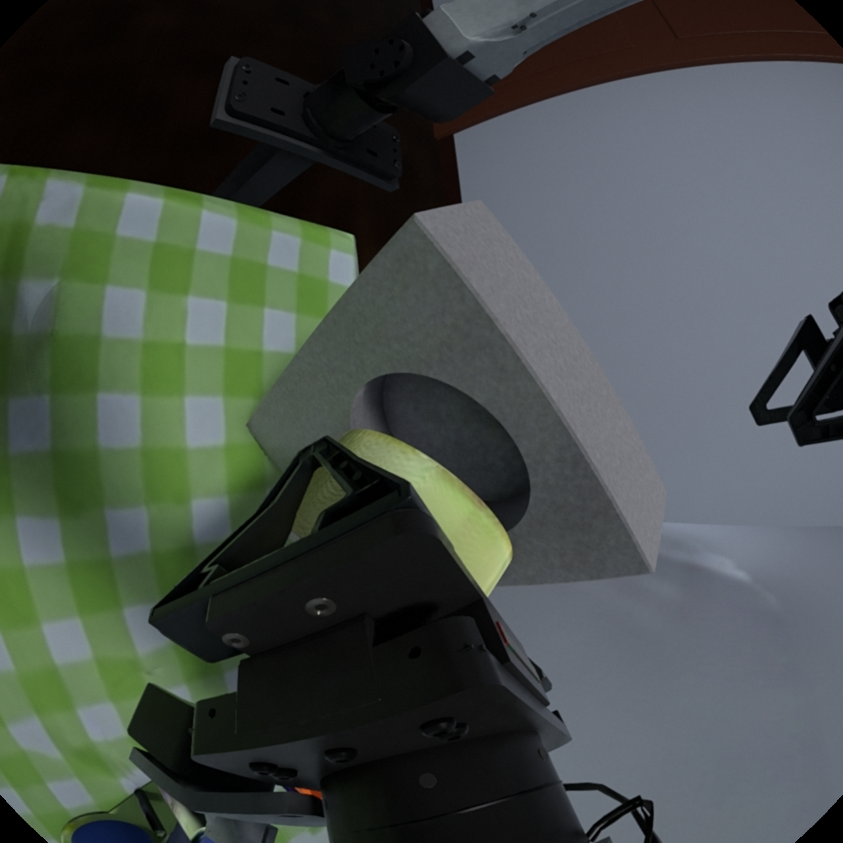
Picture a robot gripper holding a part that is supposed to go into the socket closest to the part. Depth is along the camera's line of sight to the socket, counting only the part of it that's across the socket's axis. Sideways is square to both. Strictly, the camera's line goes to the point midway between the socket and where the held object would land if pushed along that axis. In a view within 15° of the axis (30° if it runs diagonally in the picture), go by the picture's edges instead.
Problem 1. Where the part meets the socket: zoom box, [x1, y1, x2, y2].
[260, 290, 640, 670]
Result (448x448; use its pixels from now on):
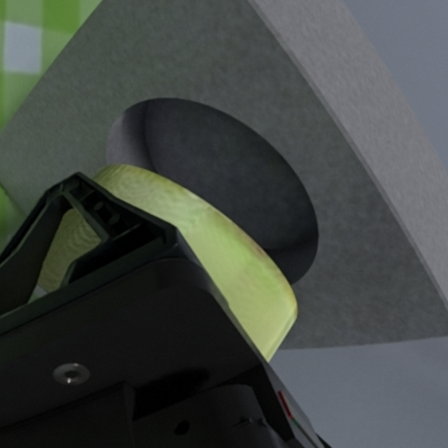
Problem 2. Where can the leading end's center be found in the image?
(189, 254)
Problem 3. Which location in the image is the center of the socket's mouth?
(201, 207)
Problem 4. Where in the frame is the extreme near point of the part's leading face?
(225, 215)
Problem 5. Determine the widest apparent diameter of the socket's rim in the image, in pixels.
244 px
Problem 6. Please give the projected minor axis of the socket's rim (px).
153 px
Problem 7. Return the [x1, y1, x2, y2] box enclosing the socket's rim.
[106, 97, 318, 292]
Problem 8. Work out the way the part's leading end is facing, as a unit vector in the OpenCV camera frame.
[0.58, -0.66, 0.48]
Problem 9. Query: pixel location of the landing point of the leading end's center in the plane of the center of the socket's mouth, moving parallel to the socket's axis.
(211, 226)
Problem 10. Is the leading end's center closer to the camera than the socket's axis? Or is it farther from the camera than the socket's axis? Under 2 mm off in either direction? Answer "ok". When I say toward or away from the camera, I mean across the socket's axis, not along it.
farther
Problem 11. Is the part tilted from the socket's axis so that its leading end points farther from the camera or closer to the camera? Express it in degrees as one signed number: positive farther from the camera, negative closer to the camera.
-12.8
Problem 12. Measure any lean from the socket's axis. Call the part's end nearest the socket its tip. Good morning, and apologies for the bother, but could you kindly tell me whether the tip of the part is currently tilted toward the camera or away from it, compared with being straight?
Toward
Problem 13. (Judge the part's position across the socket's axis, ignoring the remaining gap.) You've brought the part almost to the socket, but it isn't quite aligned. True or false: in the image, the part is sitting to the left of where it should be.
False
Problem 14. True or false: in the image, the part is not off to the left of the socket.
True
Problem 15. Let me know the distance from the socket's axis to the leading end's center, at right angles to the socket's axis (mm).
8.8 mm
